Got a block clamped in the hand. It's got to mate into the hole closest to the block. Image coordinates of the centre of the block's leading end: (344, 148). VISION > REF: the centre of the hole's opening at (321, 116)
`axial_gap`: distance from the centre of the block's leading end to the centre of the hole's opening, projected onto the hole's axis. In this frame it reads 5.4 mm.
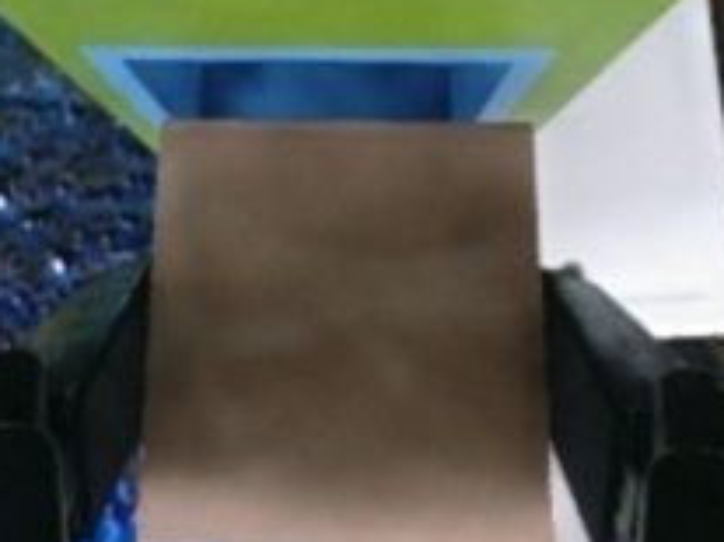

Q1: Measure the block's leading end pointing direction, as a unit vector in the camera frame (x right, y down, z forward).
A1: [0.01, -0.98, 0.21]
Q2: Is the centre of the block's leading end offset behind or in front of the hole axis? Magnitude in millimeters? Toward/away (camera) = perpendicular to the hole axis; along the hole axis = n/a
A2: Hard to tell from this view: somewhere between 1.0 mm behind and 11.0 mm behind. I'd look again from closer, or from another side.
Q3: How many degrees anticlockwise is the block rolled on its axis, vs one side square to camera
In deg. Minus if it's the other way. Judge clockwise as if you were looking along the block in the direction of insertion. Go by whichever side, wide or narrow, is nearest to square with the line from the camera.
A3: -1
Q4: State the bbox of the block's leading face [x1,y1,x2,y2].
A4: [159, 118, 535, 168]
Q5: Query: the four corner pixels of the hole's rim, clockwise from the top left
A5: (120, 59), (515, 61), (452, 153), (197, 150)
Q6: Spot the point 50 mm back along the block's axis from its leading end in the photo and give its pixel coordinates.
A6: (342, 430)
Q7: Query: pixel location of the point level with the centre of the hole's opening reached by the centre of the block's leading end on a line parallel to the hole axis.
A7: (344, 120)
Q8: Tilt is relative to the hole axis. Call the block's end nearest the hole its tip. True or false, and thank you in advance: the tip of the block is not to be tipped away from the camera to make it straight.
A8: False
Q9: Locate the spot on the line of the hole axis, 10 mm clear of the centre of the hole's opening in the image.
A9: (320, 168)
